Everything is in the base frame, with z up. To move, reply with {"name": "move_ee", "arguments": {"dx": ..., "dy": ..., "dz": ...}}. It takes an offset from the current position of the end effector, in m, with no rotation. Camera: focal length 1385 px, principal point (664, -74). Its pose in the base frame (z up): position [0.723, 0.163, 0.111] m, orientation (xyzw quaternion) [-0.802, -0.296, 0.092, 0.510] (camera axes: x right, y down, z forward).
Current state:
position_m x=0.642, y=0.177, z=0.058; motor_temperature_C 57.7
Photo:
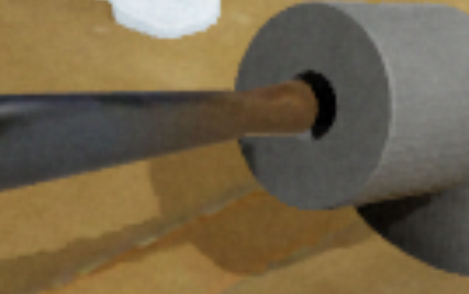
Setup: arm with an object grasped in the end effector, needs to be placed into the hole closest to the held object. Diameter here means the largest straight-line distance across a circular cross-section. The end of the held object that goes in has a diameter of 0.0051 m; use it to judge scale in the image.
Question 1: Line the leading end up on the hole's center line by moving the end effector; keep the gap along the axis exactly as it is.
{"name": "move_ee", "arguments": {"dx": -0.004, "dy": -0.001, "dz": -0.002}}
